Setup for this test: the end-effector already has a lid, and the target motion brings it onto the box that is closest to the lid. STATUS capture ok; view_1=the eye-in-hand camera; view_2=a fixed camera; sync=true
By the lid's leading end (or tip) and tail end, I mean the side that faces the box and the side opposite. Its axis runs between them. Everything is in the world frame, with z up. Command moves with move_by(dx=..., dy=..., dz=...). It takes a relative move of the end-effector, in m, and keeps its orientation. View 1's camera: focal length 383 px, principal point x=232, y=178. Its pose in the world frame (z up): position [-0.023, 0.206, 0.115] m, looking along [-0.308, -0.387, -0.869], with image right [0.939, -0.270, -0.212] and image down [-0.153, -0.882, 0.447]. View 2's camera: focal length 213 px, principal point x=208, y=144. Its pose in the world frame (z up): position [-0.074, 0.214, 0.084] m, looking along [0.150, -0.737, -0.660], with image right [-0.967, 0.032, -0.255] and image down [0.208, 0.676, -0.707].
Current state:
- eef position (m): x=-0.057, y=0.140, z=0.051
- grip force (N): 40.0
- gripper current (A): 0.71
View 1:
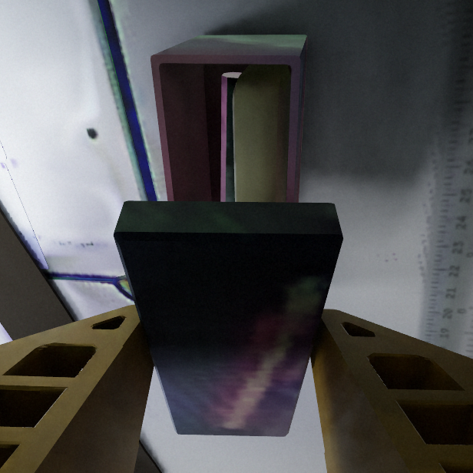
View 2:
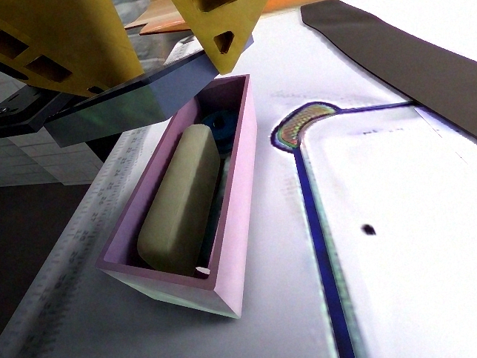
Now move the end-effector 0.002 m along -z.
move_by(dx=0.000, dy=0.000, dz=-0.002)
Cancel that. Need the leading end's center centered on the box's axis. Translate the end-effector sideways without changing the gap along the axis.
move_by(dx=0.002, dy=0.020, dz=0.000)
